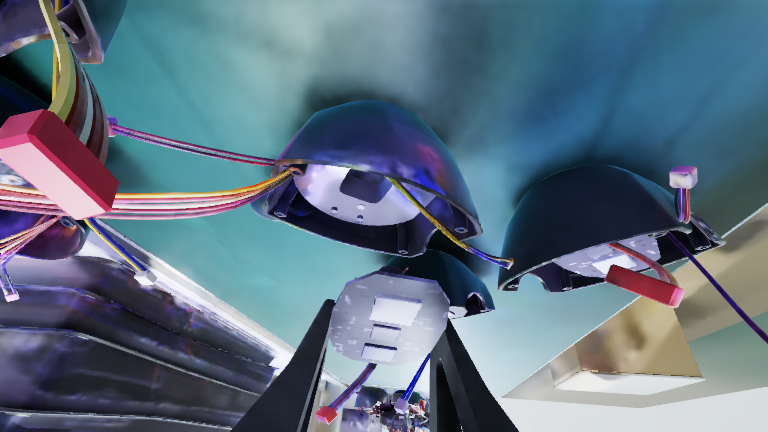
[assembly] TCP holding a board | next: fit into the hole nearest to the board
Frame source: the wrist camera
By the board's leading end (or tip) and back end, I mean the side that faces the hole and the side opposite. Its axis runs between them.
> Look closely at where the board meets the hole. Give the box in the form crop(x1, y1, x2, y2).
crop(220, 70, 520, 370)
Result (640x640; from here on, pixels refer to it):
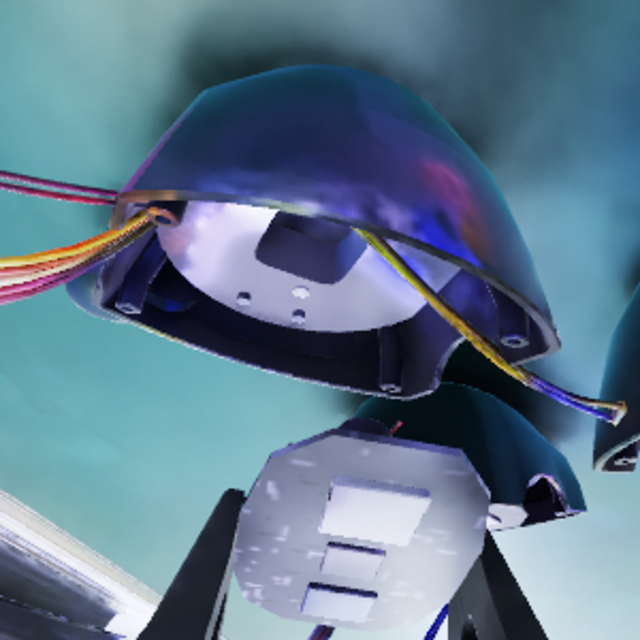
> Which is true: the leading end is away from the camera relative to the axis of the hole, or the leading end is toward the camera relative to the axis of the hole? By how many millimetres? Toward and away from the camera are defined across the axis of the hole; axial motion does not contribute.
11.1 mm away
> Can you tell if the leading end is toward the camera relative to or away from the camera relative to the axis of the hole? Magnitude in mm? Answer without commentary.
11.1 mm away
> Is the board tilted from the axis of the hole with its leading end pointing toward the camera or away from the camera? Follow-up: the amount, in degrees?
12° away
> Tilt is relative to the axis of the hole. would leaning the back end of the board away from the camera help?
yes
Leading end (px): x=363, y=432
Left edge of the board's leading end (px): x=332, y=429
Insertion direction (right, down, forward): [0.08, -0.82, 0.56]
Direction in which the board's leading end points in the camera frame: [0.07, -0.69, 0.72]
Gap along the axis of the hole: 36.0 mm
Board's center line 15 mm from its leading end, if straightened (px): x=357, y=507
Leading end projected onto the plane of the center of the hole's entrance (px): x=374, y=287
